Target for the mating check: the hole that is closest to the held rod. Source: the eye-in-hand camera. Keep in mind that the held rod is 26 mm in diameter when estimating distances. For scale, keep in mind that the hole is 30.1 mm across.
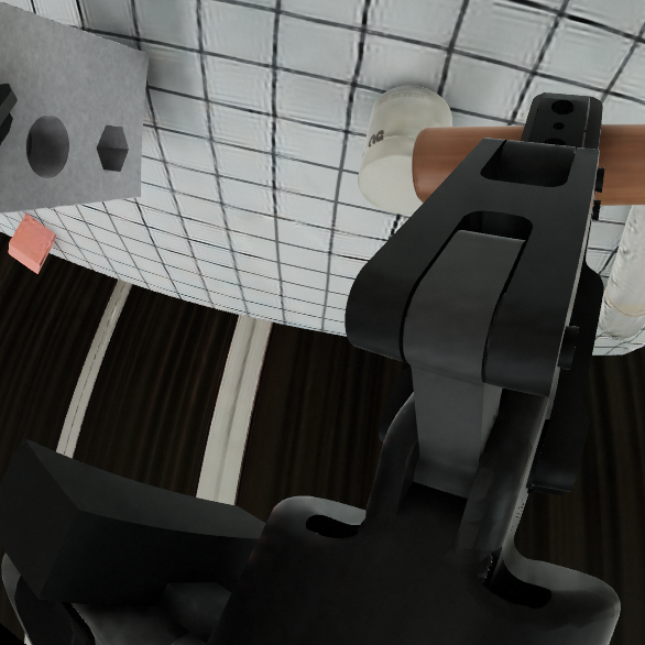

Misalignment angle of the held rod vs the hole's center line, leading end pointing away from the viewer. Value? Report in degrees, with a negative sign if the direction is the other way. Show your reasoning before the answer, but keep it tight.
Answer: If it were straight, the held rod would be seen about 87° from end-on
It's seen about 73° from end-on
Its tail end leans 87 - 73 = 14° toward the viewer, so its leading end points away from the viewer
So: 14

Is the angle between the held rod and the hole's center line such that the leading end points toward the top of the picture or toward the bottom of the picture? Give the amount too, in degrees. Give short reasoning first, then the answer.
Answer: Leading end at (421, 165)
50 mm back along its center line: (571, 165)
If it were straight, that would be at (566, 169)
The difference has a component of 3.5 px toward the top of the picture
At about 3.0 px/mm, that's 3.5 / 3.0 = 1.2 mm
Its tail end leans asin(1.2 / 50) = 1° that way, so its leading end points toward the bottom of the picture
So: down, 1 degree

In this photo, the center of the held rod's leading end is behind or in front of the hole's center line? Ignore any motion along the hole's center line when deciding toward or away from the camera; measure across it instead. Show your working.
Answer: Leading end at (421, 165), hole at (48, 146)
Gap along the axis ≈ 178.9 mm
Pushed straight in, it lands at (45, 141)
Its miss has a component of 3.7 px toward the viewer
Scale that way ≈ 1.44 px/mm
Offset = 3.7 / 1.44 = 2.6 mm
So: in front

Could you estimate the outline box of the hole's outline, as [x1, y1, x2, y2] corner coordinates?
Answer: [26, 114, 69, 178]

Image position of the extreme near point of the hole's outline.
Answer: (26, 144)

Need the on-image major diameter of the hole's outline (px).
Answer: 64 px

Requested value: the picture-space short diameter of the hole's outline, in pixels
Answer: 43 px

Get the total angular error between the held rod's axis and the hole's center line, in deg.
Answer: 13 degrees
